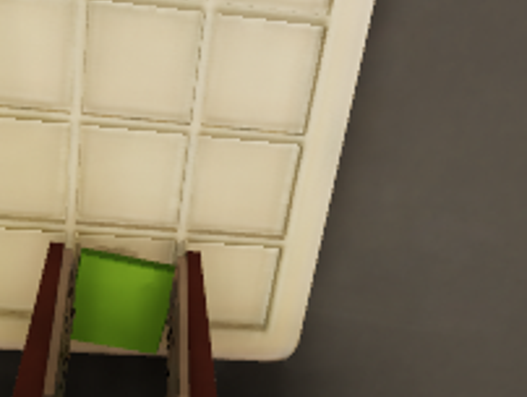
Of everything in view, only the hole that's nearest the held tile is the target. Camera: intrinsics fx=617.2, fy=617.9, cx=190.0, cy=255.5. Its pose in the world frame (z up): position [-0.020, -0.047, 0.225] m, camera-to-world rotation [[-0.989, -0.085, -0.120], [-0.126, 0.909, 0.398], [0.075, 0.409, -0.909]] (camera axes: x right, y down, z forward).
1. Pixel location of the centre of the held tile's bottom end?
(120, 298)

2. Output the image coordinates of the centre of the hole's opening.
(121, 281)

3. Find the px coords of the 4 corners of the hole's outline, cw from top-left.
(74, 231), (176, 240), (165, 327), (69, 320)

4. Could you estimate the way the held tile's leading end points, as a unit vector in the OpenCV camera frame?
[-0.07, -0.43, 0.90]

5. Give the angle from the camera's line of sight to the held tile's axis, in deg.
29.3

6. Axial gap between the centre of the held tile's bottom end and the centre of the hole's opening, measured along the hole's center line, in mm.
0.7 mm

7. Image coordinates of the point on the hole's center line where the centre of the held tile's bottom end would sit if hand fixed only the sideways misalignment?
(121, 282)

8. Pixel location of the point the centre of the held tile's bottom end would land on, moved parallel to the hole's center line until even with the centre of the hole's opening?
(120, 297)

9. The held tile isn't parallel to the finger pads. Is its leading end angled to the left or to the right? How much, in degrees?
Hard to tell from this view: probably between 22.0 deg left and 14.0 deg right. A closer look or another angle would help.

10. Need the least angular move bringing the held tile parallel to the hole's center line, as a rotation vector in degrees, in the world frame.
[1, 0, 0]

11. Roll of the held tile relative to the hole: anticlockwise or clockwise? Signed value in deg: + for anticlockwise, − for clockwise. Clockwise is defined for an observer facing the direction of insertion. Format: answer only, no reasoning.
-7.0

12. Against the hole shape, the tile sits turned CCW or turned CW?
CW

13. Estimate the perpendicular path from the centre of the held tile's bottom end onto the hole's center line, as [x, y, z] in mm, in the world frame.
[0.1, -4.9, 0.0]

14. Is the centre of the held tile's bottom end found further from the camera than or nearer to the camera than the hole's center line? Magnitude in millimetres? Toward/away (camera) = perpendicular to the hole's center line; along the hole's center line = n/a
4.9 mm further

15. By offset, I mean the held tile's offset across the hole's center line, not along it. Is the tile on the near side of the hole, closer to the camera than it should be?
No

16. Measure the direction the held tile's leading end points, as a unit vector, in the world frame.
[0.00, -0.02, -1.00]

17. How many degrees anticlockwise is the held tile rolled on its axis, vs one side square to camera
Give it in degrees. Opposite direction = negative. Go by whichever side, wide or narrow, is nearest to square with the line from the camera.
-8.4

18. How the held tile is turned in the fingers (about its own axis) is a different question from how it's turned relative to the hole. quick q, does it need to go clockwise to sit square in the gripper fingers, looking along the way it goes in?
no

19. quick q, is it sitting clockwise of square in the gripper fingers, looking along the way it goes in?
yes
